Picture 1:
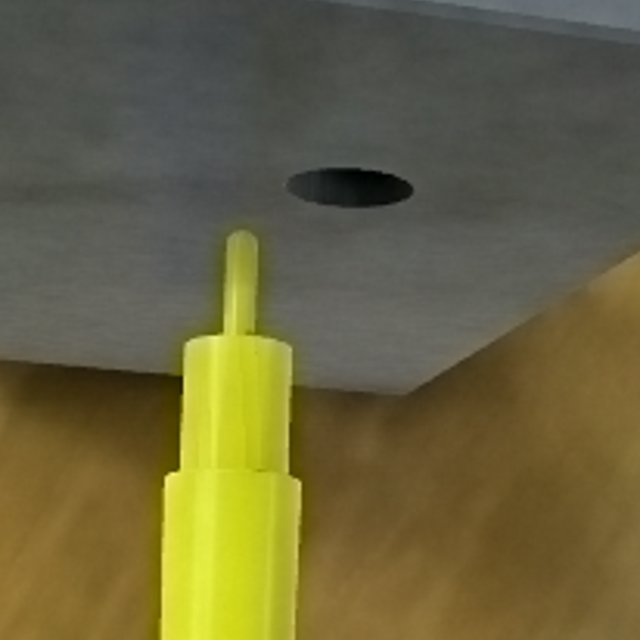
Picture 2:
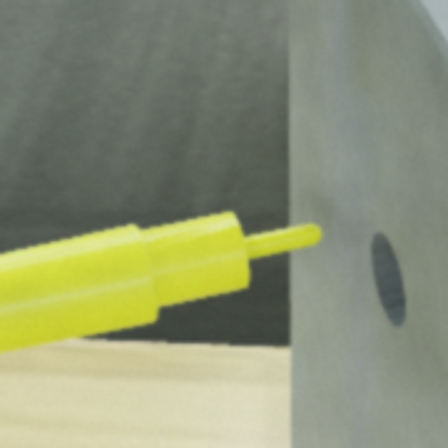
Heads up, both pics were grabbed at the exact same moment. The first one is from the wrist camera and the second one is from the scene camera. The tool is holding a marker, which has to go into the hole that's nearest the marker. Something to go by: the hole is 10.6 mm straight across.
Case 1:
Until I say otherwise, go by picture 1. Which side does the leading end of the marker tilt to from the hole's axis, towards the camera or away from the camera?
away
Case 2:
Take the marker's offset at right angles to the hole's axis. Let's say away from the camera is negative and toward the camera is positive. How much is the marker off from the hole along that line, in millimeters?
+2.4 mm
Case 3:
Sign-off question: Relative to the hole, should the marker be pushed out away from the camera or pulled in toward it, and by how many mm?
Out away from the camera, 2.4 mm
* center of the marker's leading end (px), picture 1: x=242, y=230
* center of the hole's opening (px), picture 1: x=349, y=188
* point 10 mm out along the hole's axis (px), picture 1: x=343, y=307
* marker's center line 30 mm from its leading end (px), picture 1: x=229, y=602
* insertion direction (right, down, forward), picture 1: [0.05, -0.99, 0.12]
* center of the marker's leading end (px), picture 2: x=321, y=232
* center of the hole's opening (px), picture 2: x=388, y=280
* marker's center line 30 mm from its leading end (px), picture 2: x=56, y=288
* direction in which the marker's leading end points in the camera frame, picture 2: [0.96, -0.22, 0.19]
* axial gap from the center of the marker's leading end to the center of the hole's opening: 4.7 mm
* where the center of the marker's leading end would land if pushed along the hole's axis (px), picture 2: x=361, y=223
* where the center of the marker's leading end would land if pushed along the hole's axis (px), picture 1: x=245, y=174
